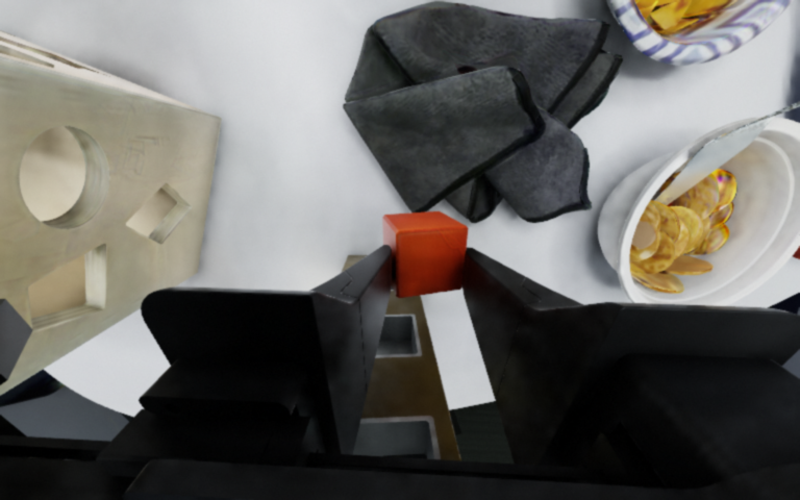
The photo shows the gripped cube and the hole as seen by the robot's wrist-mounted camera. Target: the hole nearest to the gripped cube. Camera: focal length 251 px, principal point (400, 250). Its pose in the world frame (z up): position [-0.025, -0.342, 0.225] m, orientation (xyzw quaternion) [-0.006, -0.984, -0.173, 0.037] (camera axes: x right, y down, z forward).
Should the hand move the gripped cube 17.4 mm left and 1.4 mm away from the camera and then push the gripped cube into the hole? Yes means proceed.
No. Turn the gripped cube 12 degrees clockwise, as seen from its tail end. Then make that move, and push it straight in.

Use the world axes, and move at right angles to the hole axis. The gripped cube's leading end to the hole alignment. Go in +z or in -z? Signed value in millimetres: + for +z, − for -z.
-2.9

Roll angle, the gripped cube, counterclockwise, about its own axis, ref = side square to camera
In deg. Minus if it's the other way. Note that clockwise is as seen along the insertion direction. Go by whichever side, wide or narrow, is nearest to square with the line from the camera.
19

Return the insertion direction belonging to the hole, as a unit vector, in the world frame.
[0.00, 1.00, 0.00]

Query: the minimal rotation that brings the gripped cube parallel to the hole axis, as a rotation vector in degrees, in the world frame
[2, 0, 0]

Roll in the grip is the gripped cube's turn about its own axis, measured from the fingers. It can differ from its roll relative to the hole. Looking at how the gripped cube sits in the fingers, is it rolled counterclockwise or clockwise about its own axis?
Counterclockwise

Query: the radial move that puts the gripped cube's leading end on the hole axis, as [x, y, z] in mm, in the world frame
[17.2, 0.0, -2.9]
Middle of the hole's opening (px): (384, 333)
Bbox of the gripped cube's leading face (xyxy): [383, 263, 463, 299]
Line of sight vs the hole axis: 52 degrees
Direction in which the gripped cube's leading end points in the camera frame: [0.00, 0.93, 0.37]
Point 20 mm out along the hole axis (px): (384, 300)
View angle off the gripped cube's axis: 62 degrees
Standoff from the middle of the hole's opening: 32.3 mm
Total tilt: 2 degrees
